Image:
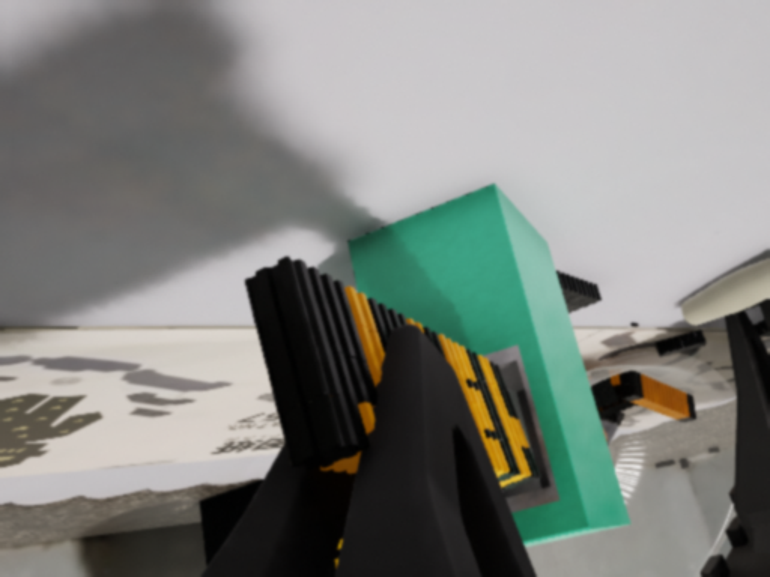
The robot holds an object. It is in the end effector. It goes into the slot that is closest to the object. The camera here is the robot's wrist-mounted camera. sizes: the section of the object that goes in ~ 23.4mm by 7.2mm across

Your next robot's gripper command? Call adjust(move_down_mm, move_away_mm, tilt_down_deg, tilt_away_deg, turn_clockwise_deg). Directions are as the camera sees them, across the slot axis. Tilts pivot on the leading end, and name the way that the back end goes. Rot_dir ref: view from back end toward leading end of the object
adjust(0.0, -0.1, 1, -1, 7)
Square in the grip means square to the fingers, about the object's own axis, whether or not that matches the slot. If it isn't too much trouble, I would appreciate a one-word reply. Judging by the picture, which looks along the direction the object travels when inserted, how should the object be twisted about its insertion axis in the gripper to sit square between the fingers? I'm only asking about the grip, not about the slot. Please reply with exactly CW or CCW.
CW
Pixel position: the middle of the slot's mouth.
[510, 427]
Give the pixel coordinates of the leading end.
[504, 426]
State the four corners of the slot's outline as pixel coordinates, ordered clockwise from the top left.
[473, 373], [516, 359], [550, 487], [504, 498]
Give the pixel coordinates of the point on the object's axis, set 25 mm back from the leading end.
[458, 410]
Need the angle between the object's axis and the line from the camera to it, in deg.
19
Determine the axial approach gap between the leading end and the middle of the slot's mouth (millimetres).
3.8
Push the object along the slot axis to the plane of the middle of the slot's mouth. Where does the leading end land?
[510, 427]
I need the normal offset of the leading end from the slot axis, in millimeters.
0.1
